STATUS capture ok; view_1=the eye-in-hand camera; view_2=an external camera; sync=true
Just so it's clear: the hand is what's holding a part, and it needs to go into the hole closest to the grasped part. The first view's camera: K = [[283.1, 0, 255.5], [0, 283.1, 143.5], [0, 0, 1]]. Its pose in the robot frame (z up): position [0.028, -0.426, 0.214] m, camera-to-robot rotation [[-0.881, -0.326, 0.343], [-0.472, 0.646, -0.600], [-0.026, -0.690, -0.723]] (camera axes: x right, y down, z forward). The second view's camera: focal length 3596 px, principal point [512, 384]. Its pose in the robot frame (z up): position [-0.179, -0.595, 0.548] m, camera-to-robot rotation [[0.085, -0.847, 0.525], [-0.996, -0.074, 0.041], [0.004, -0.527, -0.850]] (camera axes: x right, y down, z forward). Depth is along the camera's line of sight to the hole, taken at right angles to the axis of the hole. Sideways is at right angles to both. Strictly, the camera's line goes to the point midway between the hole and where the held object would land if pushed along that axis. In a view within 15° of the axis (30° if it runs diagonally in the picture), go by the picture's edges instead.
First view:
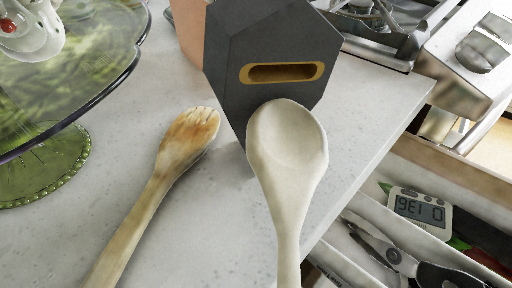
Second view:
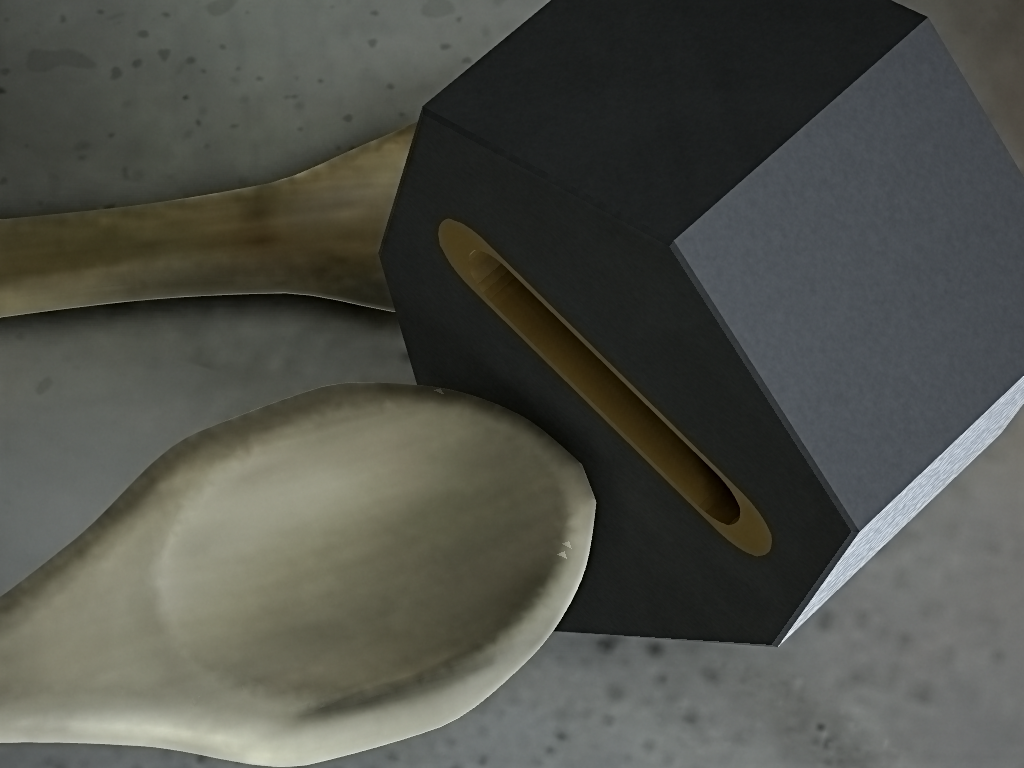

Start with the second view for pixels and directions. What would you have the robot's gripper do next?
Swing the part's tail end 23° toward the bottom of the picture and 12° nearer to the camera, pivoting on its leading end. Move the part 9.4 mm toward the top of the picture and 21.0 mm nearer to the camera. Then guide it straight in.
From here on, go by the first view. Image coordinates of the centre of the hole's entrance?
[284, 72]
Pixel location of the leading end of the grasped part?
[285, 101]
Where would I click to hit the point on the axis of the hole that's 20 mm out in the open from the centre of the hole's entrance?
[298, 87]
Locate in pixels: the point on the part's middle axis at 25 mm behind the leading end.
[286, 124]
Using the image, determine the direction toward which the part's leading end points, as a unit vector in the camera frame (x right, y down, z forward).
[0.05, -0.74, 0.67]
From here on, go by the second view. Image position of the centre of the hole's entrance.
[602, 387]
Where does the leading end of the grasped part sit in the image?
[589, 484]
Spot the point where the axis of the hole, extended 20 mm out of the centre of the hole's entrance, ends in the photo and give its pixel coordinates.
[506, 472]
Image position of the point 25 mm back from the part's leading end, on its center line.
[432, 536]
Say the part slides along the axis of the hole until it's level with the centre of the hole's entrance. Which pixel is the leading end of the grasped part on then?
[603, 471]
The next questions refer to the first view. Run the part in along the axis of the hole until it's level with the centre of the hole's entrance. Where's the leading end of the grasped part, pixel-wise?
[284, 98]
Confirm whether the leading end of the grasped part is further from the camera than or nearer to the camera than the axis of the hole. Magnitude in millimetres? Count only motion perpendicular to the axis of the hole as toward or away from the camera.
19.5 mm further
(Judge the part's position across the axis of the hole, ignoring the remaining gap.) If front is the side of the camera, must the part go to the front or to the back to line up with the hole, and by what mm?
To the front, 19.5 mm.
